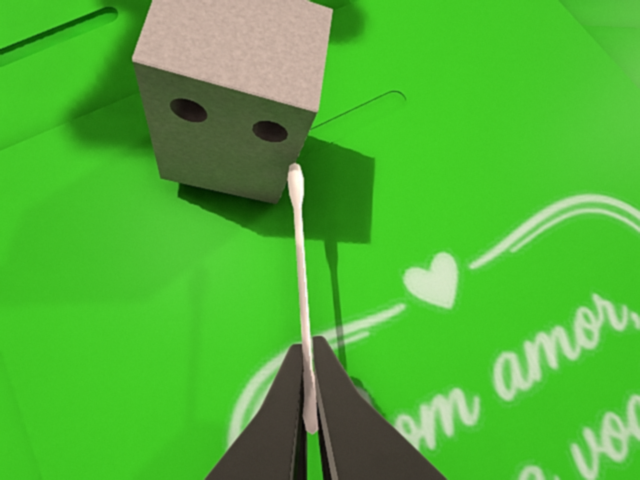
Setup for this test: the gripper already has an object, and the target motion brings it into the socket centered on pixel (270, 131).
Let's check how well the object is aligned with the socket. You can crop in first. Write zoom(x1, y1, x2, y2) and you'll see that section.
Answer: zoom(190, 90, 360, 260)
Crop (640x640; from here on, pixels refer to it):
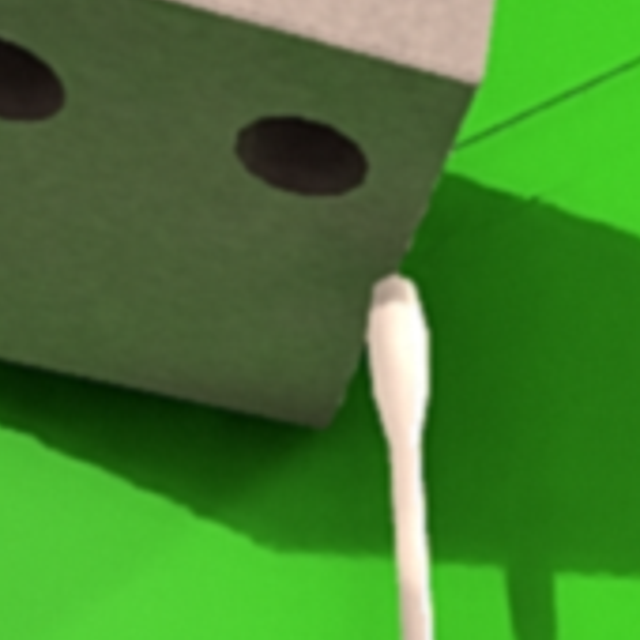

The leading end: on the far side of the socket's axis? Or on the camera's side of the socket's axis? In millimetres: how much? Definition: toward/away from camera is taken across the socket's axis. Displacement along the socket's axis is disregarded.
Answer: Far side, 12 mm

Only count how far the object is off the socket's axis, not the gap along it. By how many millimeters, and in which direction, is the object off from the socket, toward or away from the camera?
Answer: 12 mm away from the camera

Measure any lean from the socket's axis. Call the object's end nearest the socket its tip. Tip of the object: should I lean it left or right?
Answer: Right.

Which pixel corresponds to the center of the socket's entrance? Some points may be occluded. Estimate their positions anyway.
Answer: [301, 158]

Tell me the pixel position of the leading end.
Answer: [393, 275]

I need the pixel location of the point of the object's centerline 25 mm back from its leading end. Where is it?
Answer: [412, 553]

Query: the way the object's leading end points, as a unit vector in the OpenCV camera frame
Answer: [-0.08, -0.94, 0.32]

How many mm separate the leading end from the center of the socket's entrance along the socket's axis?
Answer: 2 mm

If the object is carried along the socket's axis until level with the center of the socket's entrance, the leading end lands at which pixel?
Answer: [395, 259]

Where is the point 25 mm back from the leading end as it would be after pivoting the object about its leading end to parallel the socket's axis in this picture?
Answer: [349, 551]
